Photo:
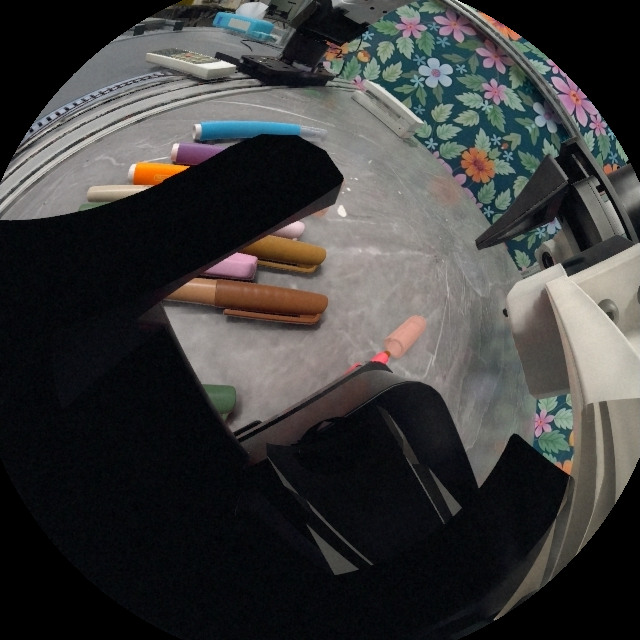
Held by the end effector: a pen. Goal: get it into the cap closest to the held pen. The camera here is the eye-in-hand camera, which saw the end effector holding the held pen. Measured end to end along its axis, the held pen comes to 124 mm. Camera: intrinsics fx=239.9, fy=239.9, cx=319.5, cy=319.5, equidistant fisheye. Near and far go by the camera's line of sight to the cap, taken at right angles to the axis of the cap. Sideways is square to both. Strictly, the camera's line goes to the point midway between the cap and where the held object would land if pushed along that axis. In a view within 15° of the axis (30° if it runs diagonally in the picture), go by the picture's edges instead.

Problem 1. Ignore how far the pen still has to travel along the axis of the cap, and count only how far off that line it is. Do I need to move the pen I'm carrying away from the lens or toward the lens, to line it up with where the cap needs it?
I need to move it toward the lens.
